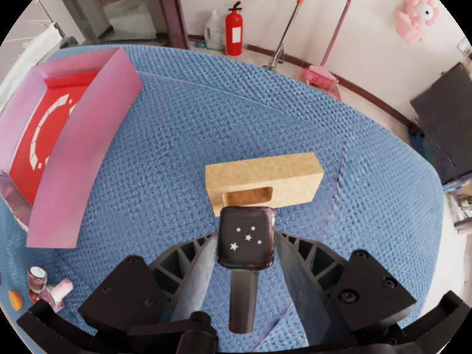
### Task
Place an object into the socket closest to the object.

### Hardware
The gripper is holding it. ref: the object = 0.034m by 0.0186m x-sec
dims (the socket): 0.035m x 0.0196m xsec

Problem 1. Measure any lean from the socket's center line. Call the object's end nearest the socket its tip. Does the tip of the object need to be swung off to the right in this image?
No.
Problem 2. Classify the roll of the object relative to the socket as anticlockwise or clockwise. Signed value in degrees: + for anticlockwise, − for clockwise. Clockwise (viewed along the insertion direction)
7.8
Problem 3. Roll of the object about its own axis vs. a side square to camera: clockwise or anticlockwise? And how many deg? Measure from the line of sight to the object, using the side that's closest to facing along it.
7.8 deg anticlockwise
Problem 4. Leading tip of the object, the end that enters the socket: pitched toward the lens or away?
Toward the lens
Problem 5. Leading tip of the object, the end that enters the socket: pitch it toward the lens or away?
Away
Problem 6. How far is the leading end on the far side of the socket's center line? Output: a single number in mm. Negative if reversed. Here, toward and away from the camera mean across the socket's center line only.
-4
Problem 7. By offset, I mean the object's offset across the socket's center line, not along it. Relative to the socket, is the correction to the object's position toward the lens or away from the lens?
Away from the lens
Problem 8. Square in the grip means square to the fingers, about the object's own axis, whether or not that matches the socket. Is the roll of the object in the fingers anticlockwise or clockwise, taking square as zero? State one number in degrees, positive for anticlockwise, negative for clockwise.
8.1
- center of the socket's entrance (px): [248, 197]
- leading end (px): [248, 210]
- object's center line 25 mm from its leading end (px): [246, 248]
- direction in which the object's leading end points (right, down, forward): [0.06, -0.90, 0.43]
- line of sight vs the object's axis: 74.4 deg
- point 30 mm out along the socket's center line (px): [255, 236]
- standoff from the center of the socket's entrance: 12 mm
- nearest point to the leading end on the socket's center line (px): [251, 212]
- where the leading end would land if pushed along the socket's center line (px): [245, 194]
